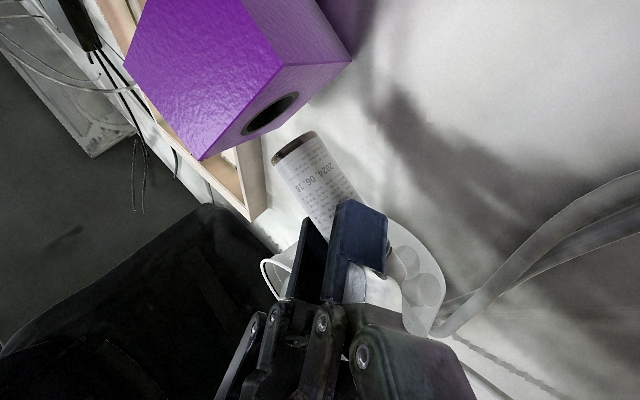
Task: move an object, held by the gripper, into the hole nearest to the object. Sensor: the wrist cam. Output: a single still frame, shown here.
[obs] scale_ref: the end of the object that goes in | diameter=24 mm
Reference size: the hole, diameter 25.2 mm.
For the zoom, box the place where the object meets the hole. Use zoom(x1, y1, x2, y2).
zoom(190, 40, 370, 220)
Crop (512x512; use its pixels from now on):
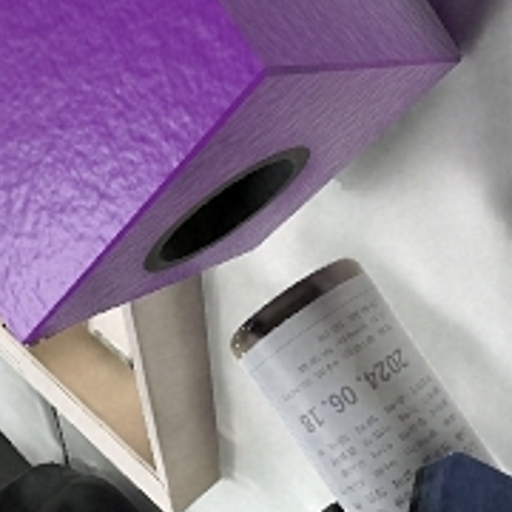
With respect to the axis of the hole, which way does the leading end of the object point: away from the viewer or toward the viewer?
Away
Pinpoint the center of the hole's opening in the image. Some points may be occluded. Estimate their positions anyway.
(228, 212)
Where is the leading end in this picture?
(289, 298)
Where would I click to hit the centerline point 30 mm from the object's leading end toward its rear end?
(400, 458)
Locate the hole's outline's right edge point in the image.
(295, 163)
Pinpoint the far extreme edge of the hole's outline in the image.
(237, 225)
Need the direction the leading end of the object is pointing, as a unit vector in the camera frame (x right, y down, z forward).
[-0.57, -0.82, -0.10]
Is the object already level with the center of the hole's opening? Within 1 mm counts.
No
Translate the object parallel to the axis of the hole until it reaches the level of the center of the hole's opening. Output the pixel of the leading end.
(226, 209)
